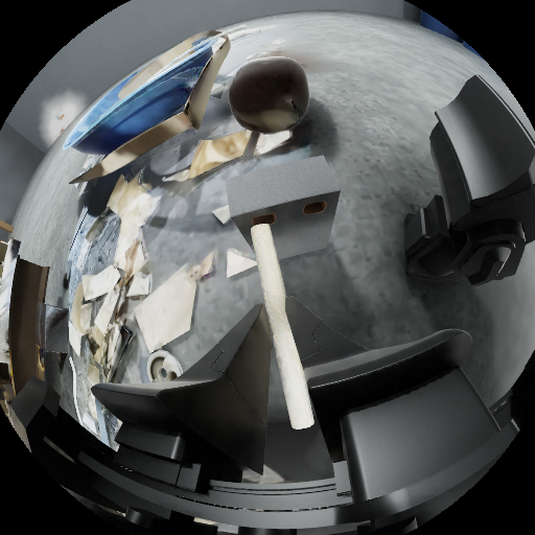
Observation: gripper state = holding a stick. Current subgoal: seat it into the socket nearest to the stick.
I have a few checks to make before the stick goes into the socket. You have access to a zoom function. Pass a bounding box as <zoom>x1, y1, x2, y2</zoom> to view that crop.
<zoom>200, 180, 330, 310</zoom>
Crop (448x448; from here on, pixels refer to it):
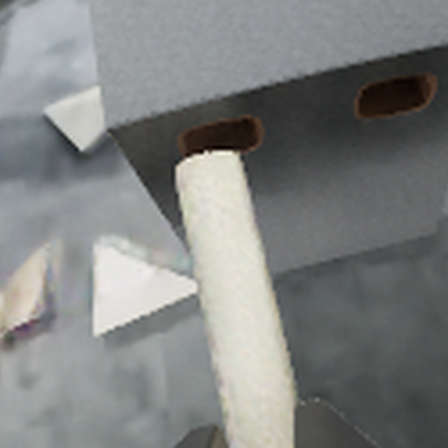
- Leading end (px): (207, 162)
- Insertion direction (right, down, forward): [-0.20, -0.93, 0.31]
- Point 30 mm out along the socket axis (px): (257, 297)
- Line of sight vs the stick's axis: 59°
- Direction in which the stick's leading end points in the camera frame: [-0.20, -0.92, 0.33]
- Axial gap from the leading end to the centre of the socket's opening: 6.3 mm
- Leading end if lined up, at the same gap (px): (228, 170)
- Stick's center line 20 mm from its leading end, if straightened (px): (231, 271)
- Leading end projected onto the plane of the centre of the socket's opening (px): (200, 132)
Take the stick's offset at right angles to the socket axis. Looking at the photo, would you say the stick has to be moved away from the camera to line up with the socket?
Yes
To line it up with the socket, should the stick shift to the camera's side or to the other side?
the other side
